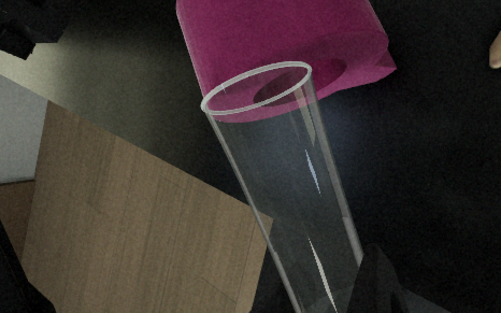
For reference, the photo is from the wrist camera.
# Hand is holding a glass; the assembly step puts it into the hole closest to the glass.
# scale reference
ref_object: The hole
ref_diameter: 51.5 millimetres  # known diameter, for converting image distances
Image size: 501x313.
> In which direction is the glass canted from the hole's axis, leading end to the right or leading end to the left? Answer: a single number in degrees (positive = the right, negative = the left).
0
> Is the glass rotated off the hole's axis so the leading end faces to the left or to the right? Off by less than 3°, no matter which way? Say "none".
none
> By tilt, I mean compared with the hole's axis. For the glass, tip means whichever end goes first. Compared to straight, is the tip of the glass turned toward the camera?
Yes
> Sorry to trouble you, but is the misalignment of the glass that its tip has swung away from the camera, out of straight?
No
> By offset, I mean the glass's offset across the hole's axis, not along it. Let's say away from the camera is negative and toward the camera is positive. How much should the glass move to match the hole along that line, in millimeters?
-30.0 mm
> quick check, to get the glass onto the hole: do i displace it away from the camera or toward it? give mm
away from the camera, 30.0 mm
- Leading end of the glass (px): (257, 88)
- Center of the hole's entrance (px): (300, 84)
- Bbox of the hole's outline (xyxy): [253, 58, 347, 106]
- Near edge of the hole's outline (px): (297, 67)
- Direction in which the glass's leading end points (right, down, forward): [-0.36, -0.91, 0.23]
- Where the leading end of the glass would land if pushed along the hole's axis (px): (254, 80)
